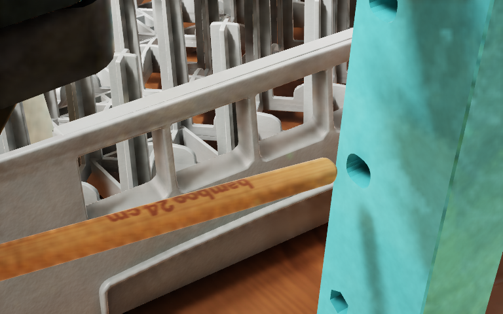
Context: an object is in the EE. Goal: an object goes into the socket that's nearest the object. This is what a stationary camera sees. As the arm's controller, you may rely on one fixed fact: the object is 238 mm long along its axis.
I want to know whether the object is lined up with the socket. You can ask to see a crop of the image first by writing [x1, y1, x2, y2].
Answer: [250, 100, 400, 250]
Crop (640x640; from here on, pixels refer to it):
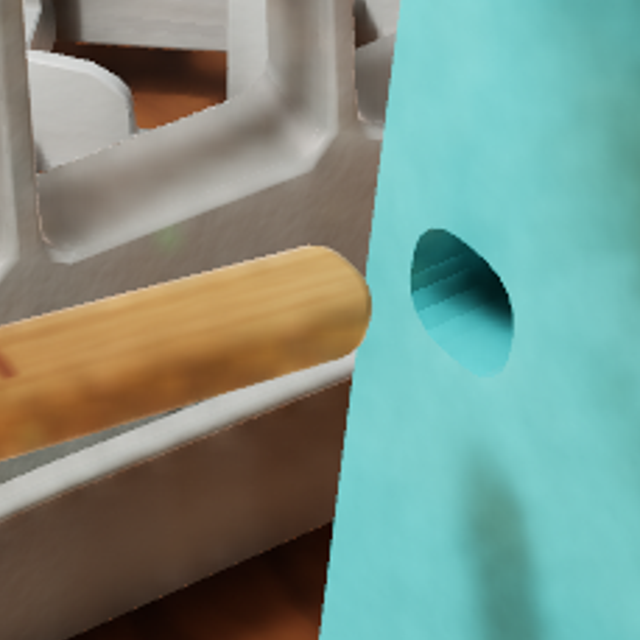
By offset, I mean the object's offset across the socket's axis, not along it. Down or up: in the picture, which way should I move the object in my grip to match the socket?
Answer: down
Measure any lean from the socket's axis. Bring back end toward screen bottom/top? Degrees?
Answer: Toward screen bottom, 6°
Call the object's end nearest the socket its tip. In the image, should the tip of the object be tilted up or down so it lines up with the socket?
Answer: up
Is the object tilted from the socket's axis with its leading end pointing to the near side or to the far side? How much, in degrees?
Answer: Far side, 7 degrees
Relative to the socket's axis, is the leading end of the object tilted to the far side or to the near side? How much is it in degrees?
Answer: Far side, 7 degrees
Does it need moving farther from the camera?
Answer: Yes.
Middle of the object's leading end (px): (341, 297)
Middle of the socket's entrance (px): (461, 302)
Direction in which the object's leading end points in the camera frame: [0.79, -0.20, 0.58]
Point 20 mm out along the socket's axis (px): (227, 407)
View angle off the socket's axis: 55 degrees
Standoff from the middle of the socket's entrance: 11 mm
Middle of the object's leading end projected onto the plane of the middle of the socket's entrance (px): (465, 243)
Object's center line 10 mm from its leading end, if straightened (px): (221, 349)
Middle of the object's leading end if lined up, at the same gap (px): (338, 357)
